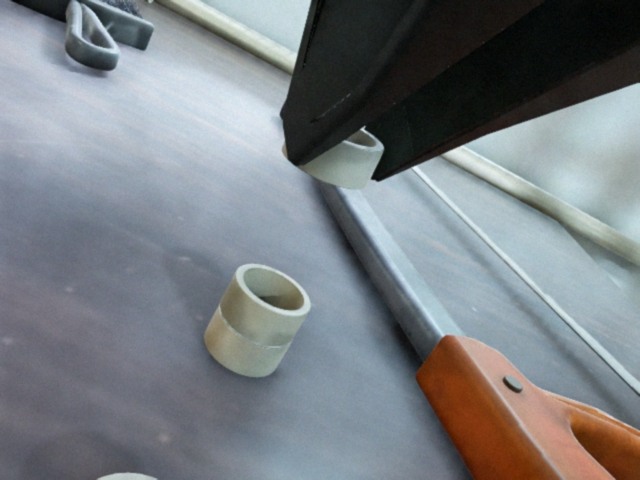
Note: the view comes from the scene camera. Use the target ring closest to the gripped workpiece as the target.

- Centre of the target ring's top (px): (274,288)
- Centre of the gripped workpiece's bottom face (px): (324,166)
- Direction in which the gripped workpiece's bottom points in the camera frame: [-0.38, 0.83, 0.40]
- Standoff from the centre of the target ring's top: 34.8 mm
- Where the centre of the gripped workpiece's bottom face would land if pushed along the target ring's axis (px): (259,286)

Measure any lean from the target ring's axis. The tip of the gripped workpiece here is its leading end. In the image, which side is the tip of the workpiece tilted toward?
Right

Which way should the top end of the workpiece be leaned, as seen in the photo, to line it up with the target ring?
Right

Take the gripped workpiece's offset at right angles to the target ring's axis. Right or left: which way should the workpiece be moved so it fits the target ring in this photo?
right

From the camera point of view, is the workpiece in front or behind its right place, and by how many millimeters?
In front, 2.6 mm

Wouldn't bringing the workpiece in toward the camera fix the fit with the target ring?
No
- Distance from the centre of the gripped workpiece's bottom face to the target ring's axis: 4.3 mm
